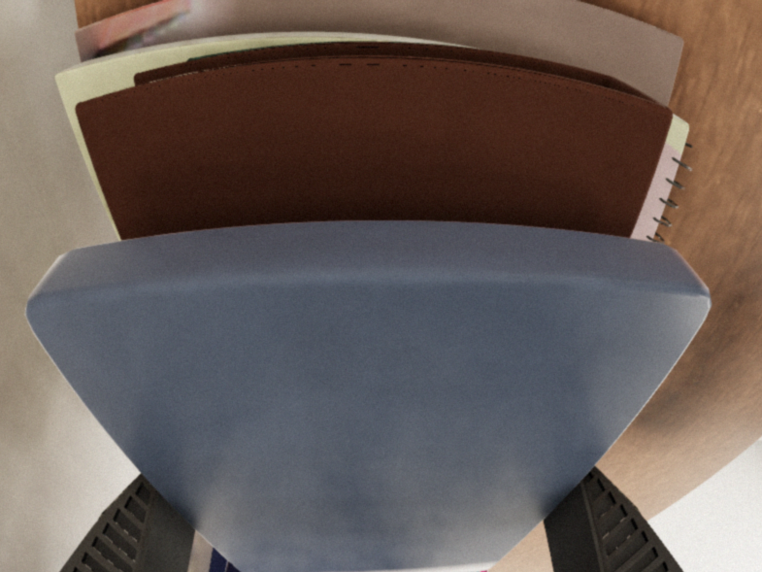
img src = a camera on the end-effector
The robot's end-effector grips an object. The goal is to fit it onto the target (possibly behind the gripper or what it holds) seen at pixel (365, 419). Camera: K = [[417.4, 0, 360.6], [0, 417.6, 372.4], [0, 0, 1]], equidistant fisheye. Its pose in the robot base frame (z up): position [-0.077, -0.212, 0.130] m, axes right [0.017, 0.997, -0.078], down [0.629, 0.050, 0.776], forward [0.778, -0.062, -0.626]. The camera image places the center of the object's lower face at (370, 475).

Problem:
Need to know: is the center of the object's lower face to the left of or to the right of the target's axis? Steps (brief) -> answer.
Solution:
Leading end at (370, 475), target at (365, 419)
Gap along the axis ≈ 20.1 mm
Pushed straight on, it lands at (374, 413)
Its miss has a component of 8.6 px right
Scale that way ≈ 3.35 px/mm
Offset = 8.6 / 3.35 = 2.6 mm
=> Right
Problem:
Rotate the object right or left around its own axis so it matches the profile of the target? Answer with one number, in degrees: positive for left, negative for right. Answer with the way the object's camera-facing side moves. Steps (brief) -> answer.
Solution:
Across its leading end, its midline runs from (186, 473) to (549, 464)
Matched to the target, that would run from (187, 474) to (550, 463)
So it's rolled about 1° right
=> 1
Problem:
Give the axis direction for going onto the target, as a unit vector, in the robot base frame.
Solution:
[0.00, 0.00, -1.00]
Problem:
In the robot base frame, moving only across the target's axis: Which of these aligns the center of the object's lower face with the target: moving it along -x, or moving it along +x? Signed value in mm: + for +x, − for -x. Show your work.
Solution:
Move right ≈ -2.6 mm, along [0.04, 1.00, 0.00]
Move to the far side ≈ 3.7 mm, along [1.00, -0.04, 0.00]
x: -2.6 × 0.04 + 3.7 × 1.0 = 3.6 mm
=> 3.6
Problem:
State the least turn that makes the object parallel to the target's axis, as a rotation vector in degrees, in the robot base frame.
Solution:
[6, 1, 0]
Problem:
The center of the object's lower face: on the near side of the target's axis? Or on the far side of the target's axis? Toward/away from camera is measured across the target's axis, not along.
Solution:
Near side
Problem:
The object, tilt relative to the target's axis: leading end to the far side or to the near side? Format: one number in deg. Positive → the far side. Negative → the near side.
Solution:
2
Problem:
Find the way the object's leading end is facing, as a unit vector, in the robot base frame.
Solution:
[0.02, -0.10, -0.99]
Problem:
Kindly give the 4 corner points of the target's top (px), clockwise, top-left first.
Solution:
(69, 104), (679, 110), (473, 526), (262, 513)
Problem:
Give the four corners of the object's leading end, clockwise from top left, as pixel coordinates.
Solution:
(50, 249), (683, 243), (485, 543), (247, 549)
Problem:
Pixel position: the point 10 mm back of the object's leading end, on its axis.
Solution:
(371, 509)
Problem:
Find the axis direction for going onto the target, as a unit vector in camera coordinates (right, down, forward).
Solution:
[0.08, -0.78, 0.63]
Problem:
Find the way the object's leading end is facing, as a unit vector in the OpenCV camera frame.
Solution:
[-0.02, -0.76, 0.65]
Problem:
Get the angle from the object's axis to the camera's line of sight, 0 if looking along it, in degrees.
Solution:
64
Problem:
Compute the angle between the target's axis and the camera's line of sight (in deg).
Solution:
58
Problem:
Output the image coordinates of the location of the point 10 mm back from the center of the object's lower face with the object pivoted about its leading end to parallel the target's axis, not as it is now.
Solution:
(367, 510)
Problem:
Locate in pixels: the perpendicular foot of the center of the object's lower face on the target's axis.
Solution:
(360, 480)
